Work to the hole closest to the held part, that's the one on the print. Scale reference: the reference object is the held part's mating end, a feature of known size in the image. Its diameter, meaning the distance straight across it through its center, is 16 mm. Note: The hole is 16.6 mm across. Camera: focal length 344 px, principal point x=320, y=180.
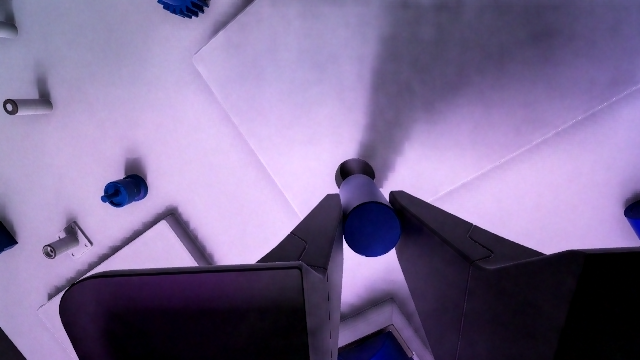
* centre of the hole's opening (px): x=354, y=178
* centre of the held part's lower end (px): x=358, y=193
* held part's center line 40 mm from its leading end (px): x=368, y=220
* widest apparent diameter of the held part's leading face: 39 px
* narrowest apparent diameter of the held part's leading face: 38 px
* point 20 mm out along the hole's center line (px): x=349, y=190
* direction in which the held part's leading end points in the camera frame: [0.03, -0.16, 0.99]
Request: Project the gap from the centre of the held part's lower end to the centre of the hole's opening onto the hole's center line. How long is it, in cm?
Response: Unclear from nearly end-on: probably 0.00 to 1.60 cm. A look from the side would settle it.
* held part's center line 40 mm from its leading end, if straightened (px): x=346, y=229
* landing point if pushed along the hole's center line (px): x=359, y=190
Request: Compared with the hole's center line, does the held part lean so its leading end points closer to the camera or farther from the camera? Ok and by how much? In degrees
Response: farther, 7.5 deg
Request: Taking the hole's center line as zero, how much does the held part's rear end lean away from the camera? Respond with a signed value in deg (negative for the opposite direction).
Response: -7.5
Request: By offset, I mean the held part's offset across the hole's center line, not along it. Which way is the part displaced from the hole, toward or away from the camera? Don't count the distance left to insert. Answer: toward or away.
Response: away
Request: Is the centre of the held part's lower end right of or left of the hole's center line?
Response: right
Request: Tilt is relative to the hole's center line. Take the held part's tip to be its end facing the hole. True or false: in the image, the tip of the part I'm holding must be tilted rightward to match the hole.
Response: True
